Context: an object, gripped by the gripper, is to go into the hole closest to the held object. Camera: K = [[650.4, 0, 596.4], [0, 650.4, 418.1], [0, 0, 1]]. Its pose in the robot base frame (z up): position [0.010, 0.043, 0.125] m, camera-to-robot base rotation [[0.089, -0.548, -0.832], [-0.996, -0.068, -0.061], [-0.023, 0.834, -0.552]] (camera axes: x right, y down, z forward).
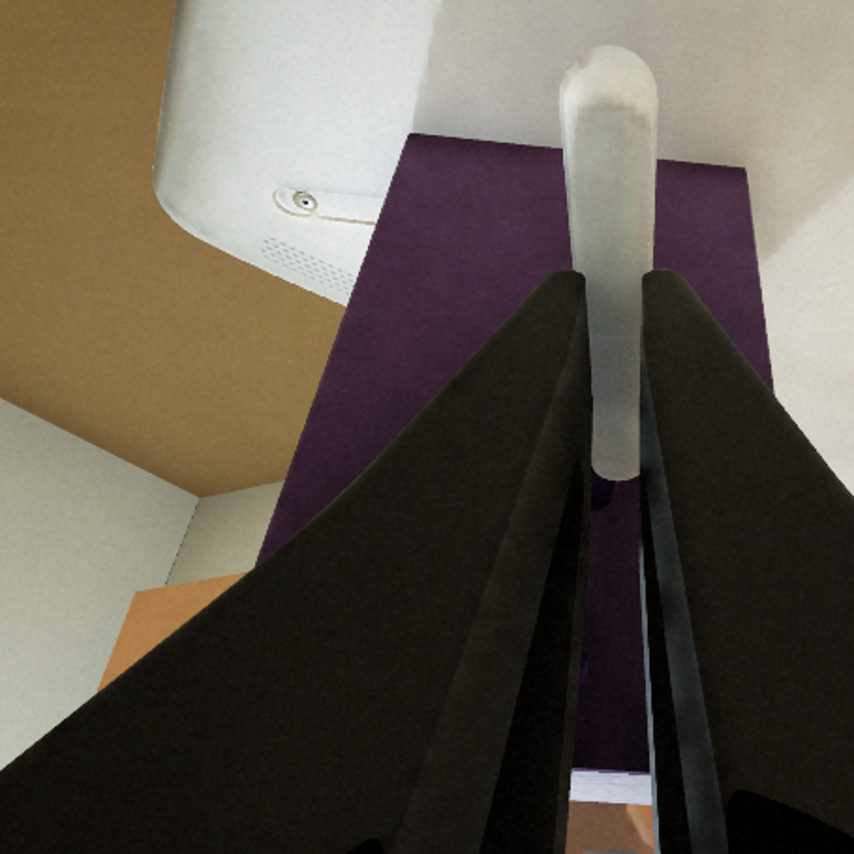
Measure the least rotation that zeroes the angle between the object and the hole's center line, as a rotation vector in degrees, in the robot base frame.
[0, -5, -8]
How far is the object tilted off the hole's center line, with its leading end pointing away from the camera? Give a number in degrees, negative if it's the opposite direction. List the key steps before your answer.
If it were straight, the object would be seen about 29° from end-on
It's seen about 33° from end-on
Its rear end leans 33 - 29 = 4° farther from the camera, so its leading end points closer to the camera
Answer: -4
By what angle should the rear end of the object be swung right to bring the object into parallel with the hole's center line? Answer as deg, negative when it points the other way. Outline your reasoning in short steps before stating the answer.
Leading end at (618, 479)
30 mm back along its center line: (612, 274)
If it were straight, that would be at (662, 298)
The difference has a component of 54.1 px left
At about 12.58 px/mm, that's 54.1 / 12.58 = 4.3 mm
Its rear end leans asin(4.3 / 30) = 8° that way, so its leading end points right
Answer: 8
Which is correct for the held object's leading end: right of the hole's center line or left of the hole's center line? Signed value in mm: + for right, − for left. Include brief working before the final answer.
Leading end at (618, 479), hole at (578, 489)
Gap along the axis ≈ 3.8 mm
Pushed straight in, it lands at (614, 493)
Its miss has a component of 36.6 px right
Scale that way ≈ 8.24 px/mm
Offset = 36.6 / 8.24 = 4.4 mm
Answer: 4.4
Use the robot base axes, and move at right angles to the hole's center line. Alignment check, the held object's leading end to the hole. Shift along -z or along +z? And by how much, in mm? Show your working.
Move right ≈ -4.4 mm, along [0.00, -0.99, 0.15]
Move farther from the camera ≈ -0.4 mm, along [0.00, -0.15, -0.99]
z: -4.4 × 0.15 + -0.4 × -0.99 = -0.3 mm
Answer: 0.3 mm -z
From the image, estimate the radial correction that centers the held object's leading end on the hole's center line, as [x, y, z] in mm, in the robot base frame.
[0.0, 4.5, -0.2]
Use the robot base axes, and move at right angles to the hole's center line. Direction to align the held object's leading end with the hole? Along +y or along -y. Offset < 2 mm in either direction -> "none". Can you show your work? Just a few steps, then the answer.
Move right ≈ -4.4 mm, along [0.00, -0.99, 0.15]
Move farther from the camera ≈ -0.4 mm, along [0.00, -0.15, -0.99]
y: -4.4 × -0.99 + -0.4 × -0.15 = 4.4 mm
Answer: +y
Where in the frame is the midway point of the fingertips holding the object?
(615, 326)
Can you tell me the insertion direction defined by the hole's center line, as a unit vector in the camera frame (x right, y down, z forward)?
[-0.09, 0.55, 0.83]
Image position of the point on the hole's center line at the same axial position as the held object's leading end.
(580, 474)
